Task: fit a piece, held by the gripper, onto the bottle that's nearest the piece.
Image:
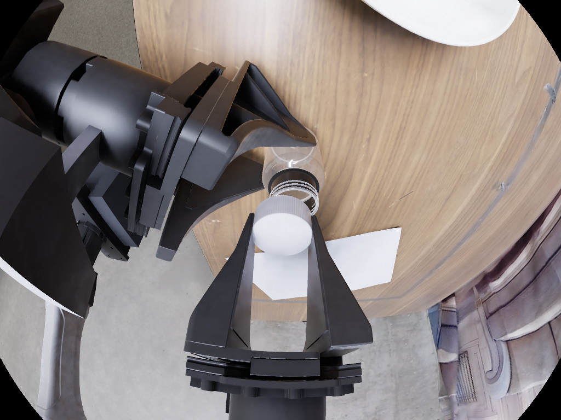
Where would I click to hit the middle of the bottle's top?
(293, 206)
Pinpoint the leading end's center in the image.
(281, 216)
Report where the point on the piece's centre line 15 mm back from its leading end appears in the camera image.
(280, 233)
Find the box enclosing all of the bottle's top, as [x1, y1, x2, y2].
[269, 188, 319, 222]
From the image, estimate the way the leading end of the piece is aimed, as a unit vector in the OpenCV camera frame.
[0.04, -0.63, 0.77]
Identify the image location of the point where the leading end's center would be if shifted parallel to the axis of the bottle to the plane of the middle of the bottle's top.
(281, 210)
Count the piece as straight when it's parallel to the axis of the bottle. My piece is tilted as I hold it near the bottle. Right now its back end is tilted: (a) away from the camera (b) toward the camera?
b
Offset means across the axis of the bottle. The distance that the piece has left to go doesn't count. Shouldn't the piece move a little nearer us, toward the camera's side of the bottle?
Yes
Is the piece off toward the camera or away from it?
away
